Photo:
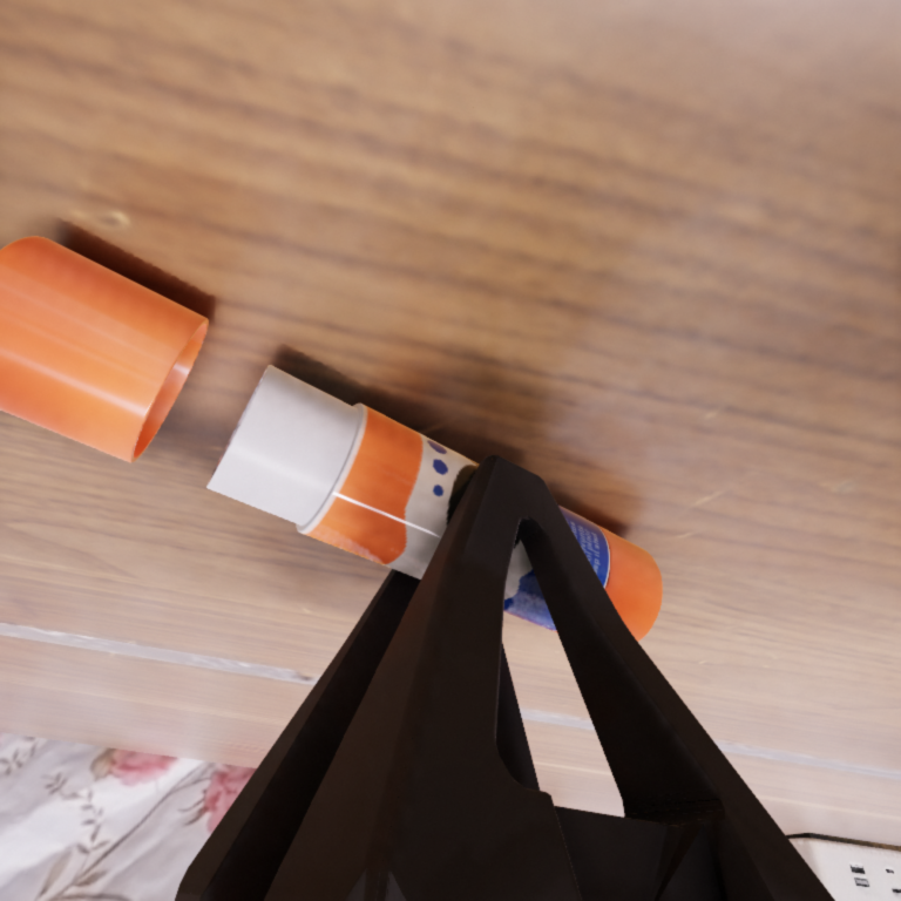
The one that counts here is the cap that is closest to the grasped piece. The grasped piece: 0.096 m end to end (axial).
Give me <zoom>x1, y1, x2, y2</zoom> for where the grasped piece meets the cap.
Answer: <zoom>0, 180, 550, 730</zoom>
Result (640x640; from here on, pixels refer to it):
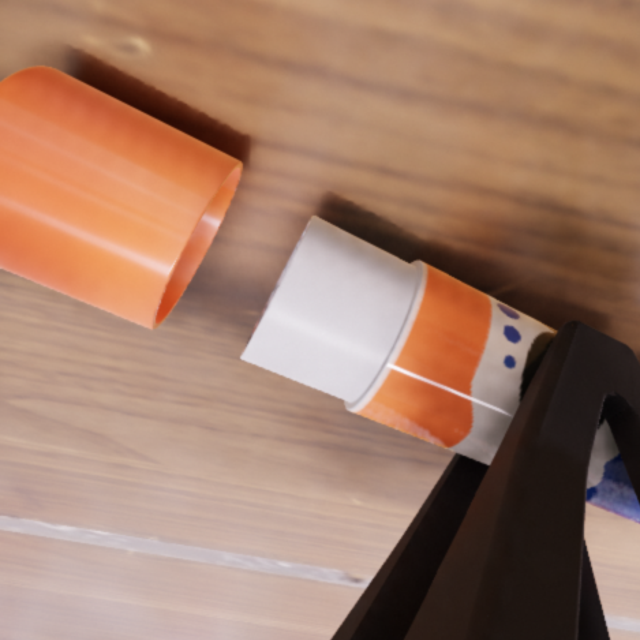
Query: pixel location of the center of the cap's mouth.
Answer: [199, 245]
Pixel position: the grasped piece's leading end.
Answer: [276, 285]
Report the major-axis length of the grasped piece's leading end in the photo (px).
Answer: 161 px
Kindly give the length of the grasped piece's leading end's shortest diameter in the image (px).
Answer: 4 px
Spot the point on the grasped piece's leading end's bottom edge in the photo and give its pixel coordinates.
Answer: [239, 357]
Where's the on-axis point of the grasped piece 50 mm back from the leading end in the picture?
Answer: [542, 405]
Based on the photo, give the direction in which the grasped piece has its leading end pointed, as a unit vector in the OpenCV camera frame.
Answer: [-0.82, -0.42, -0.38]
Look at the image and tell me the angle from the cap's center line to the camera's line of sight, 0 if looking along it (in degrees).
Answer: 84°
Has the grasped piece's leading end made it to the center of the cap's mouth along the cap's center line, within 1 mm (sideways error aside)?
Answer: No
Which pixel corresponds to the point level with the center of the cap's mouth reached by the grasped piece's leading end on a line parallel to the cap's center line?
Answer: [197, 249]
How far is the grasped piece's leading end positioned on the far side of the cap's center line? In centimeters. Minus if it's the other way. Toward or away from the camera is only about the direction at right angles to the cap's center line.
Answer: 0.0
